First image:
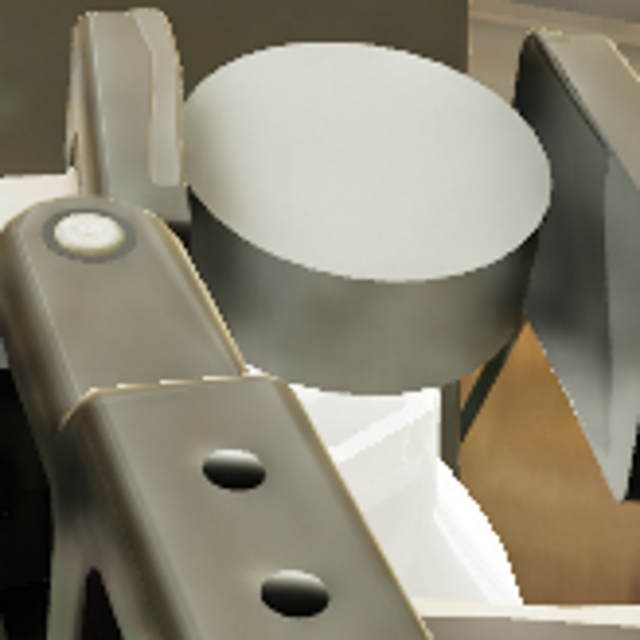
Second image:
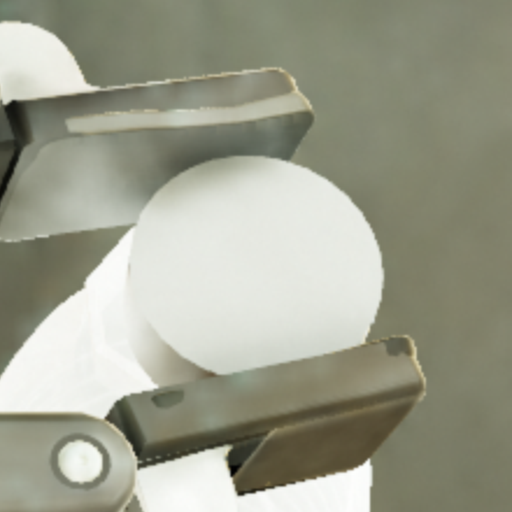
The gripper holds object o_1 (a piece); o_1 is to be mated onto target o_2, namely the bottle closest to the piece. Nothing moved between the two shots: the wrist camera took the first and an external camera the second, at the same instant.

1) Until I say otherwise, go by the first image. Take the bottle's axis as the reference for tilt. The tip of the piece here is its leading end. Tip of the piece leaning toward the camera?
Yes
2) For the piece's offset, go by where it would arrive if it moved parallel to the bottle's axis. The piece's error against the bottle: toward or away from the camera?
Away
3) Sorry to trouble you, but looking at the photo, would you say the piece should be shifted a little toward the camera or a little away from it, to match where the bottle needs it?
toward
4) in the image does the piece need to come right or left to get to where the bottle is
left
